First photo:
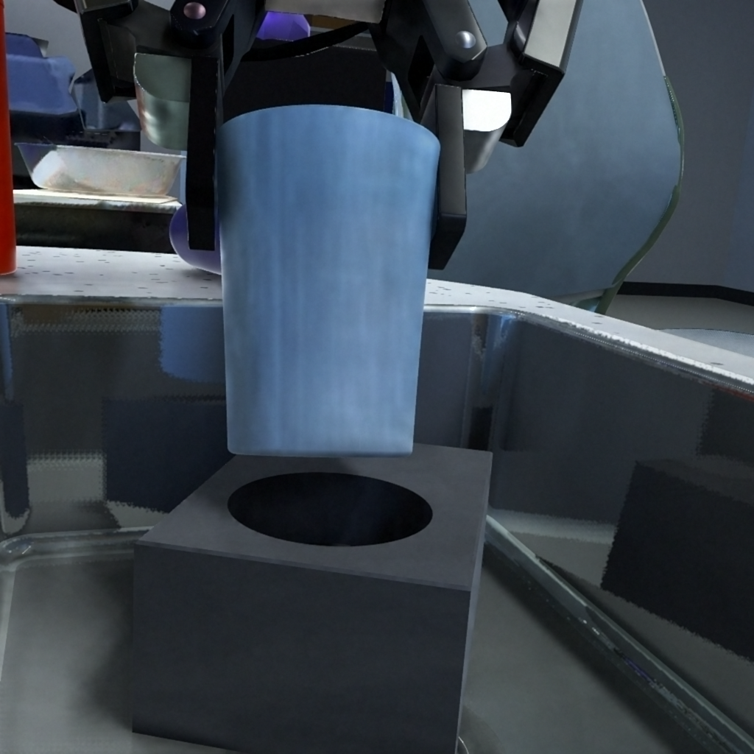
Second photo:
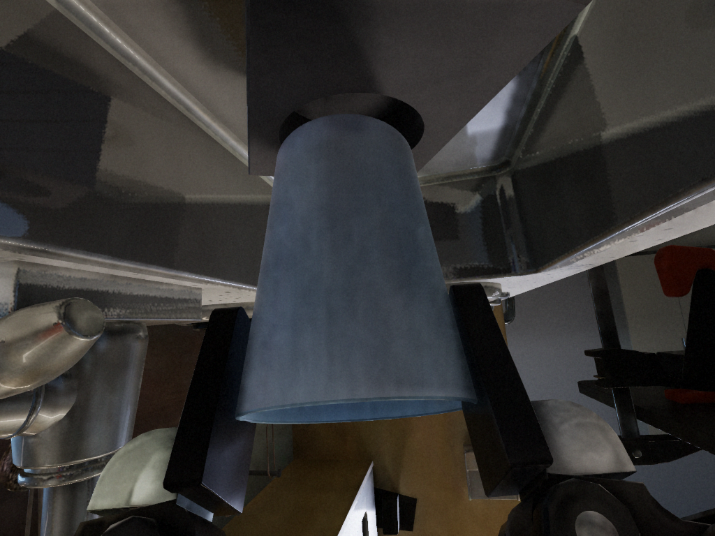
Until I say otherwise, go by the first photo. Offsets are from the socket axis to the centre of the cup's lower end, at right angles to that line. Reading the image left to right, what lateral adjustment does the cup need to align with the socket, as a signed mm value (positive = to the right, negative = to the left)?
+2.8 mm

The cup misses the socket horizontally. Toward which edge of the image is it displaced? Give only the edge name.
left

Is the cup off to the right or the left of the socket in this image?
The left

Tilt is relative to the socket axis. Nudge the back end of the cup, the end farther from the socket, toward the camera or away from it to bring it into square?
Toward the camera

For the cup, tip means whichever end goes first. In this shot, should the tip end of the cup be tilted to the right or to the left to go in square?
It should be tilted to the left.

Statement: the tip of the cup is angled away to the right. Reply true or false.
true

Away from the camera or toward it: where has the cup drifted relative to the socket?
Away from it

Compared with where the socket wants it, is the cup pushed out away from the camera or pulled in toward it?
Pushed out

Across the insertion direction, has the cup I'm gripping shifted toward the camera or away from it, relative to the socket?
It has shifted away from the camera.
